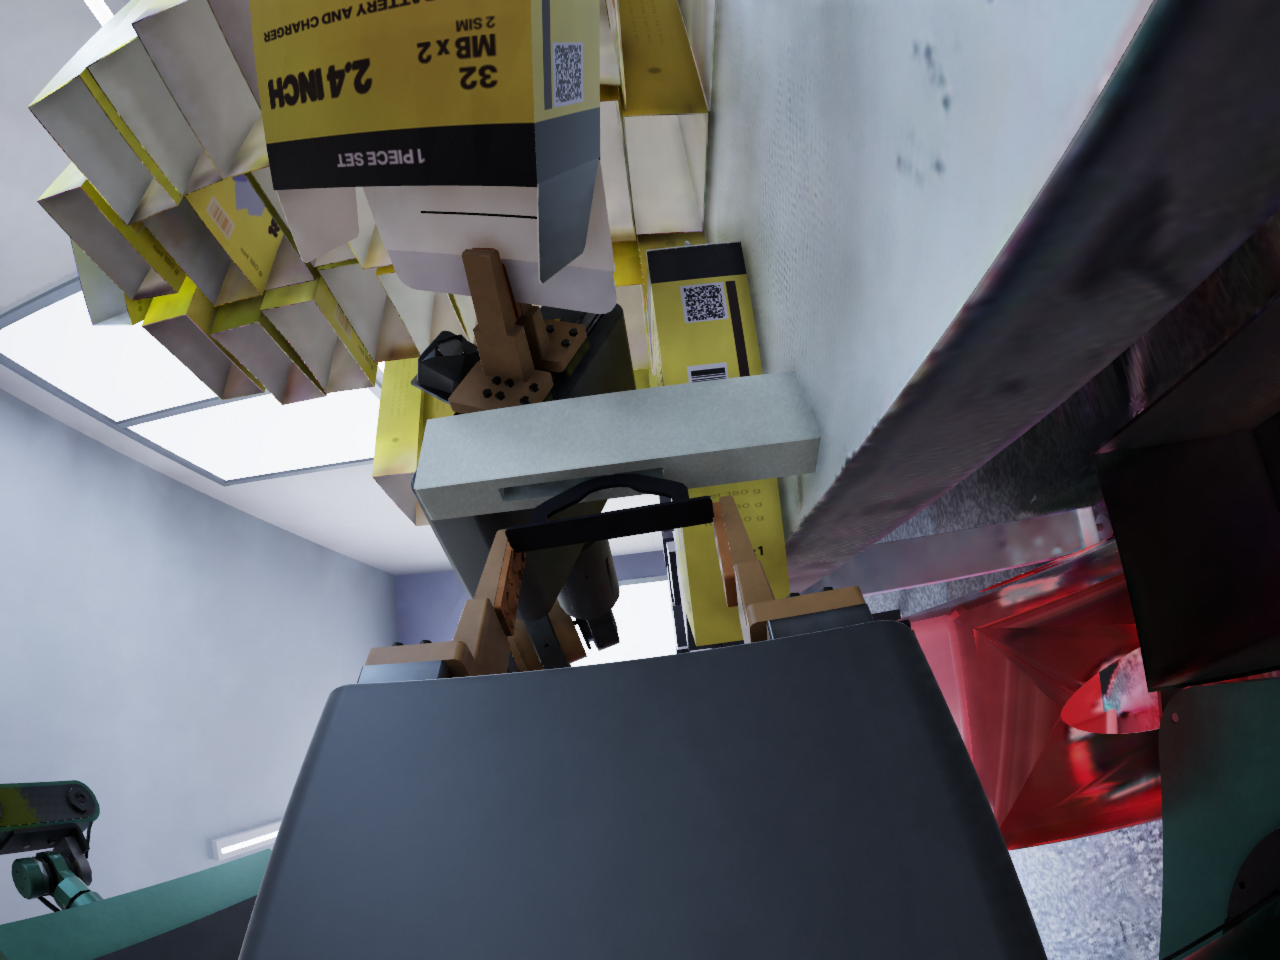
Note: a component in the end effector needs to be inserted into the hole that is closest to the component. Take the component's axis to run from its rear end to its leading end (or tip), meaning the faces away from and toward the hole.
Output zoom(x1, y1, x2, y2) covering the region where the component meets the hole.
zoom(340, 310, 740, 710)
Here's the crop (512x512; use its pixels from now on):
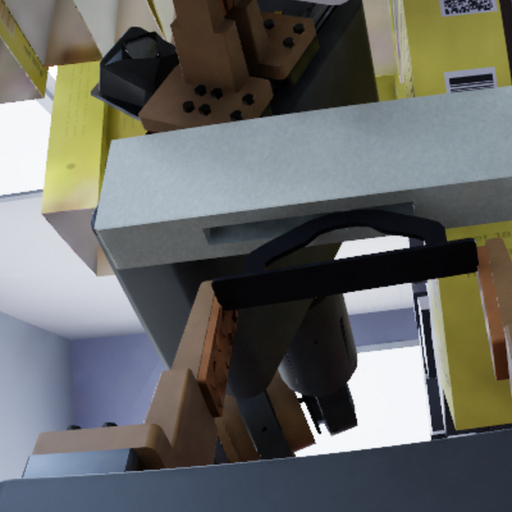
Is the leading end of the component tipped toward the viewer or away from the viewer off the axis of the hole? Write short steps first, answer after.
Leading end at [343, 213]
20 mm back along its center line: [344, 264]
If it were straight, that would be at [347, 275]
The difference has a component of 10.3 px toward the viewer
At about 2.52 px/mm, that's 10.3 / 2.52 = 4.1 mm
Its rear end leans asin(4.1 / 20) = 12° that way, so its leading end points away from the viewer
Answer: away
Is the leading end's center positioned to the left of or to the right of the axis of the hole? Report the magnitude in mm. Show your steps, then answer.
Leading end at [343, 213], hole at [308, 224]
Gap along the axis ≈ 1.2 mm
Pushed straight in, it lands at [343, 210]
Its miss has a component of 35.6 px to the right
Scale that way ≈ 3.84 px/mm
Offset = 35.6 / 3.84 = 9.3 mm
Answer: right, 9.3 mm
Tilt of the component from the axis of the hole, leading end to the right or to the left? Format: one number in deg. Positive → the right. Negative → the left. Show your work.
Leading end at [343, 213]
20 mm back along its center line: [344, 264]
If it were straight, that would be at [347, 275]
The difference has a component of 3.4 px to the left
At about 4.17 px/mm, that's 3.4 / 4.17 = 0.8 mm
Its rear end leans asin(0.8 / 20) = 2° that way, so its leading end points to the right
Answer: 2
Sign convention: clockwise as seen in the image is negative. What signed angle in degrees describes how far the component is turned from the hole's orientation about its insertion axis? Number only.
3
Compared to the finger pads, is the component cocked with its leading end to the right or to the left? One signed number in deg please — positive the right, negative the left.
0
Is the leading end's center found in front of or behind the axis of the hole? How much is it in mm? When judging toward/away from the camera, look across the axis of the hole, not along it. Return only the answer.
in front, 4.9 mm
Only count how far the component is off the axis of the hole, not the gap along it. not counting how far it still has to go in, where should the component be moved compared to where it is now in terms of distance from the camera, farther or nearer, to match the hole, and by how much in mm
farther, 4.9 mm
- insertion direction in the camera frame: [-0.08, -0.76, 0.65]
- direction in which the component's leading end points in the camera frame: [-0.04, -0.61, 0.79]
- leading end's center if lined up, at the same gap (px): [308, 227]
